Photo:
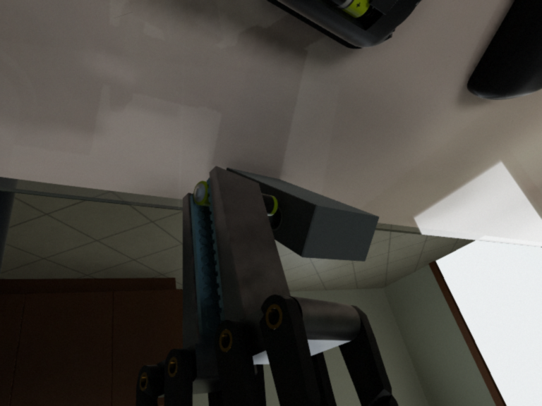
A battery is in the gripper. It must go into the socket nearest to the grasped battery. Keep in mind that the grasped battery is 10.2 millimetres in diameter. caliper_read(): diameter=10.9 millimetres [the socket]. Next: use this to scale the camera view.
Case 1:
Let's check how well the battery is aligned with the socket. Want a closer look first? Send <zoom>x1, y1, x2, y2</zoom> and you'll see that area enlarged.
<zoom>210, 170, 310, 270</zoom>
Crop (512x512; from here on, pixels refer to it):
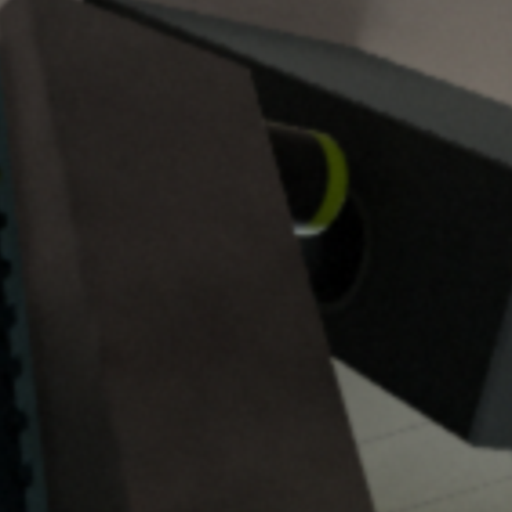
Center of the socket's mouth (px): (330, 248)
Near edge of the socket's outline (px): (363, 254)
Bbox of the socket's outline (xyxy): [298, 194, 364, 303]
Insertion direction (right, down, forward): [0.81, 0.14, 0.57]
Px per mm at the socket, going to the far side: 5.9
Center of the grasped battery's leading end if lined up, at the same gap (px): (303, 245)
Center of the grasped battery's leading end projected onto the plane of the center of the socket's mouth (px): (339, 189)
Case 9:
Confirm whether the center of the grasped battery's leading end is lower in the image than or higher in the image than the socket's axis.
Higher
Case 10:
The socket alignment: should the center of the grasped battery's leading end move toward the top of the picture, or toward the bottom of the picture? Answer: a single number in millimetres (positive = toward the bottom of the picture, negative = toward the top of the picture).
6.0
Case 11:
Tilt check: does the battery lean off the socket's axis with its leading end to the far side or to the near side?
Far side
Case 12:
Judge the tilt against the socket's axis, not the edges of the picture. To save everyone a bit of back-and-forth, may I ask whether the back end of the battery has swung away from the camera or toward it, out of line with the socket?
Toward
